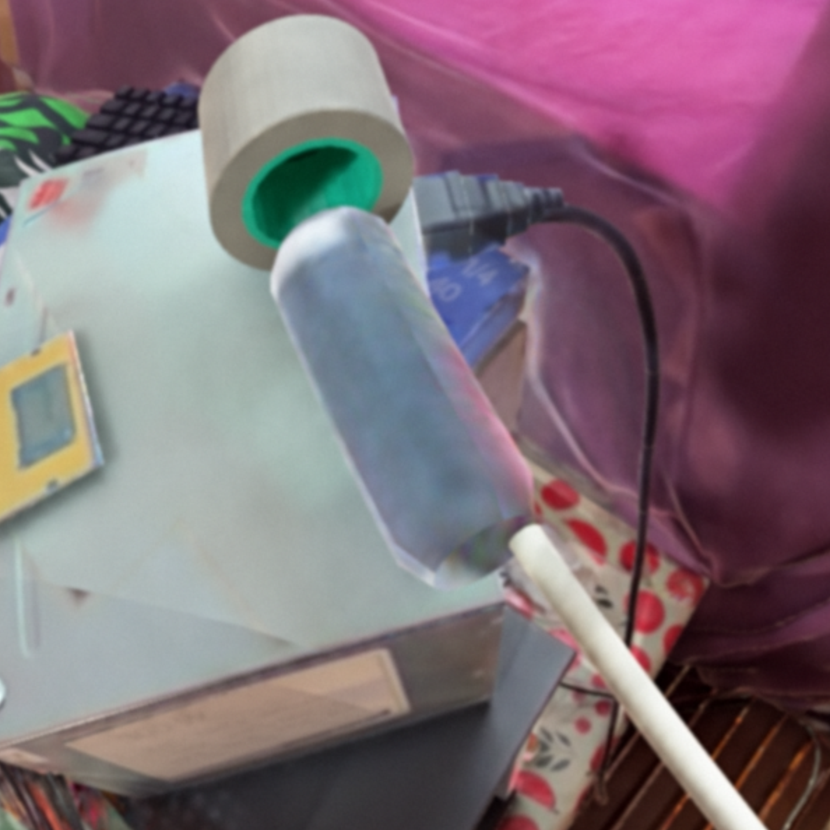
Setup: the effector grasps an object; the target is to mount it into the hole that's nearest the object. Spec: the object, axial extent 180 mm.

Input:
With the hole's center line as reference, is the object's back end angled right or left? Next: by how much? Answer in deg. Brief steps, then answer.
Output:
Leading end at [324, 247]
50 mm back along its center line: [447, 471]
If it were straight, that would be at [404, 496]
The difference has a component of 48.6 px right
At about 7.12 px/mm, that's 48.6 / 7.12 = 6.8 mm
Its back end leans asin(6.8 / 50) = 8° that way, so its leading end points left
So: 8° right
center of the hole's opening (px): [312, 196]
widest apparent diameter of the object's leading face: 111 px
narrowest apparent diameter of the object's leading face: 73 px
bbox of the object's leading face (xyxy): [273, 202, 374, 289]
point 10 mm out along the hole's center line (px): [322, 233]
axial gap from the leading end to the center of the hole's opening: 13.9 mm
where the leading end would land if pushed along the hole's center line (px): [311, 195]
